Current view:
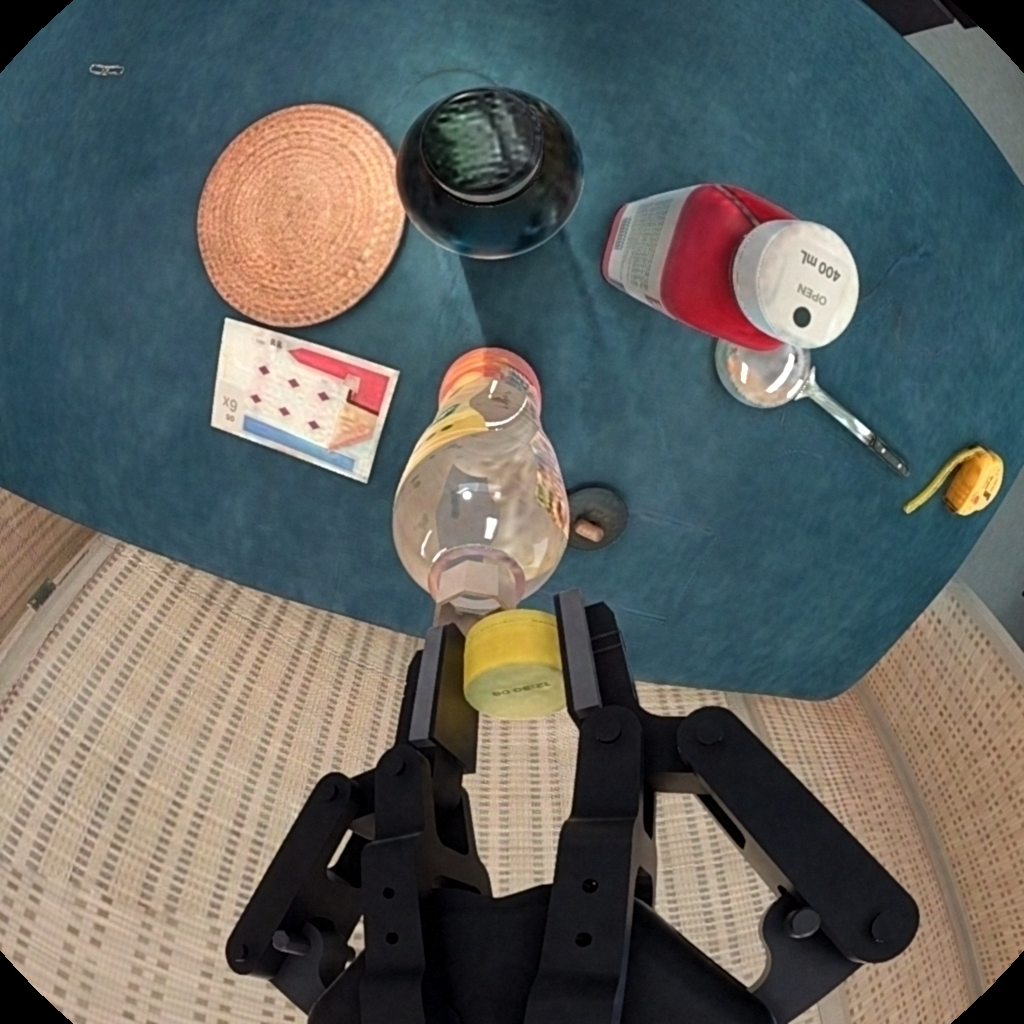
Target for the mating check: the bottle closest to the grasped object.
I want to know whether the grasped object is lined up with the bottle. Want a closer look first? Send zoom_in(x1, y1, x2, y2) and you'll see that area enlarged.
zoom_in(380, 540, 670, 830)
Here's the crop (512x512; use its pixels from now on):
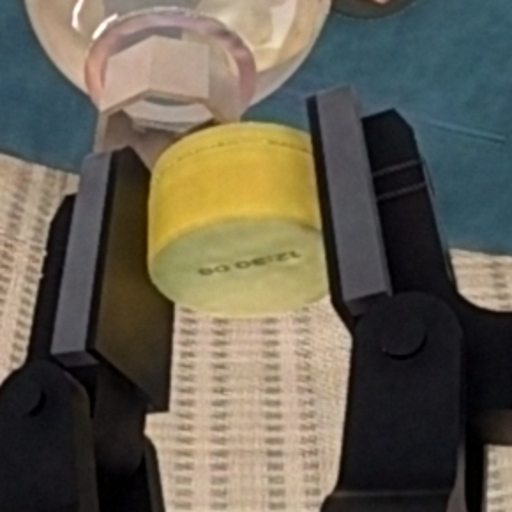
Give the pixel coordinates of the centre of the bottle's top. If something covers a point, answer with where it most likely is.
[165, 143]
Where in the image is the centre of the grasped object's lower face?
[246, 182]
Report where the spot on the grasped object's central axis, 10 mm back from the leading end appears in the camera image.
[248, 235]
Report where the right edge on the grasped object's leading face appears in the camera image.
[340, 181]
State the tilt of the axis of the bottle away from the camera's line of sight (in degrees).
46.3°
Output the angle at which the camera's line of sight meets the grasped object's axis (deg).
53.4°
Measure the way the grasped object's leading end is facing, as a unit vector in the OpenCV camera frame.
[-0.03, -0.60, 0.80]
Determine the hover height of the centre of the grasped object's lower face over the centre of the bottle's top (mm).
8.8 mm
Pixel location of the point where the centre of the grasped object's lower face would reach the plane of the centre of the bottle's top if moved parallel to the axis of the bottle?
[245, 143]
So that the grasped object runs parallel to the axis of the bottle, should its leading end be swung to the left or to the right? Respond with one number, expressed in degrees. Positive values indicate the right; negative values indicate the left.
1.1
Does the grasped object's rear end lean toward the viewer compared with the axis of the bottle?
no
